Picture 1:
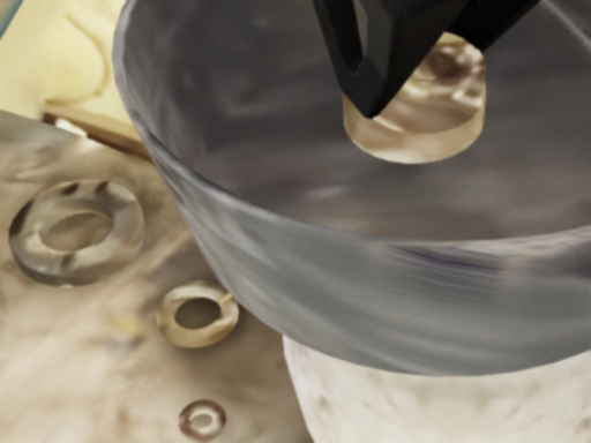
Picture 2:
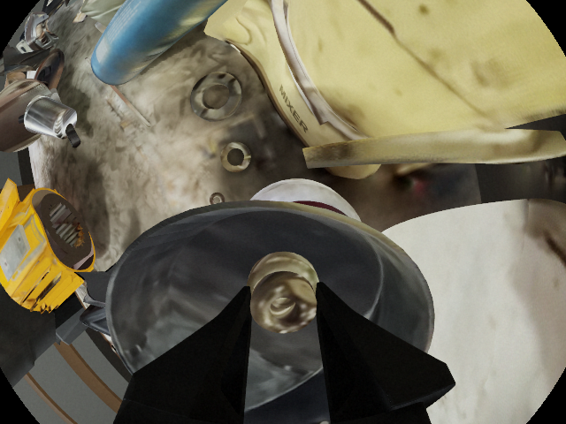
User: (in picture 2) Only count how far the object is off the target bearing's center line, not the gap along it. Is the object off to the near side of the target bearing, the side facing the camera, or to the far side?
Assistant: far
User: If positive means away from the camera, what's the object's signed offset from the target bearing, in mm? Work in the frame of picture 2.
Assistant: +4 mm
